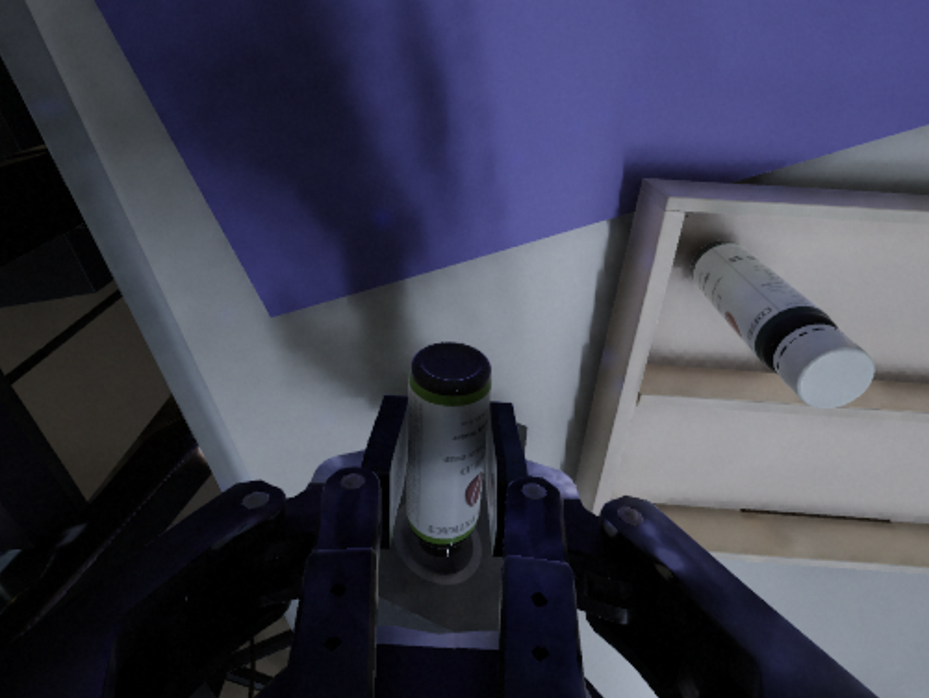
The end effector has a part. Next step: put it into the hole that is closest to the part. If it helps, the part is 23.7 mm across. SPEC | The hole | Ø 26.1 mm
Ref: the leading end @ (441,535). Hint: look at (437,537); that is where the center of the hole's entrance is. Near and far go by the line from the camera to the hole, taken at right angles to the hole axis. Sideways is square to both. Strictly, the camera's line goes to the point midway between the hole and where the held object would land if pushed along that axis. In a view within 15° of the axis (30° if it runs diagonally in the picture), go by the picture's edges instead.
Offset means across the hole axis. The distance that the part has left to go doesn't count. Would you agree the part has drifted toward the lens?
Yes
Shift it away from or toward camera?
Away
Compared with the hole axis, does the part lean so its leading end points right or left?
right
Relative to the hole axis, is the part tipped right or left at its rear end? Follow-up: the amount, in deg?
17 degrees left
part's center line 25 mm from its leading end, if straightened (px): (468,485)
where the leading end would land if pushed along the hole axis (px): (437,542)
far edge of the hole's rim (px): (451,511)
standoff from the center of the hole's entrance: 4 mm
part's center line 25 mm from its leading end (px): (444,480)
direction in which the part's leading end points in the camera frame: [-0.05, 0.90, 0.42]
